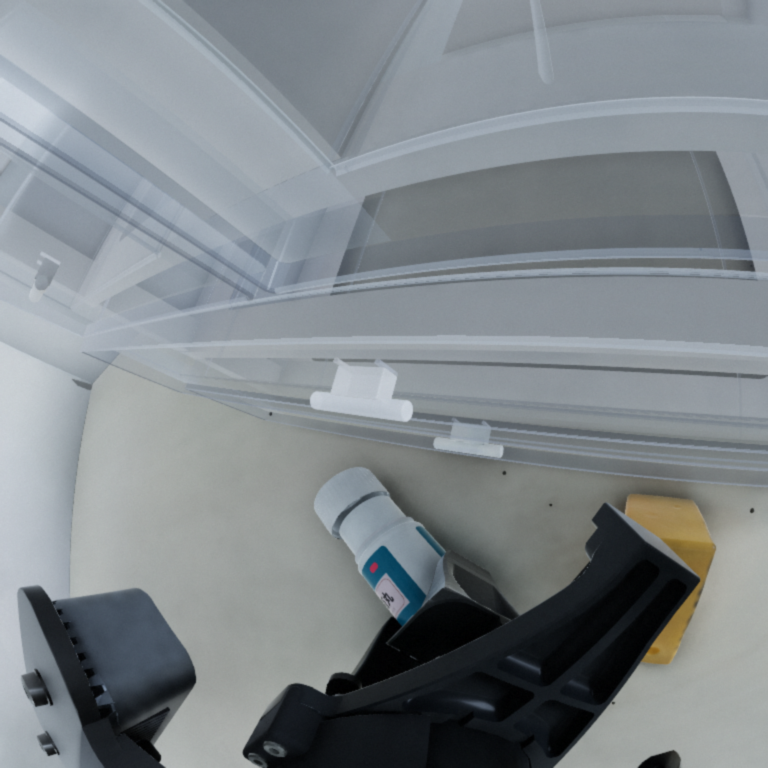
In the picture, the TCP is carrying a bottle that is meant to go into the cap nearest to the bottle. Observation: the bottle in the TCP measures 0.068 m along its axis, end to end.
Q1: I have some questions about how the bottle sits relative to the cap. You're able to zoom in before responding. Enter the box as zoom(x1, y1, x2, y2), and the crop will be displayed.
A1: zoom(300, 440, 460, 600)
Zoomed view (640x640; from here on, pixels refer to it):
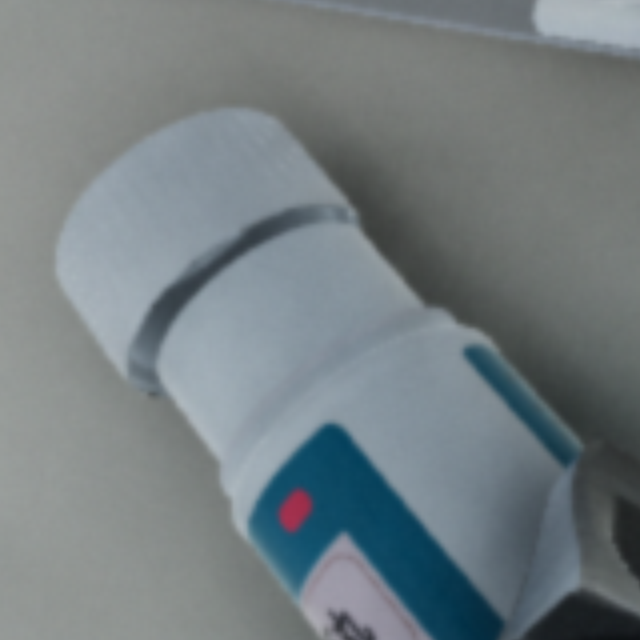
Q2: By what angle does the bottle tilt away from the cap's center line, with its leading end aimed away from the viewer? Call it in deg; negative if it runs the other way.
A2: 1
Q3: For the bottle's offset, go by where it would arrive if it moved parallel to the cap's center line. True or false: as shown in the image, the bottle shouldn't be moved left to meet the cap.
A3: False
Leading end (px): (265, 312)
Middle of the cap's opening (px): (247, 304)
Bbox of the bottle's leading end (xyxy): [157, 221, 366, 395]
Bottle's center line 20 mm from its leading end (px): (360, 430)
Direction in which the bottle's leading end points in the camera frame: [-0.57, -0.52, 0.63]
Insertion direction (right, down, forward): [-0.58, -0.53, 0.62]
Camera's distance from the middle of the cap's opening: 19.8 cm
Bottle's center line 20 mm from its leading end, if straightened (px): (360, 431)
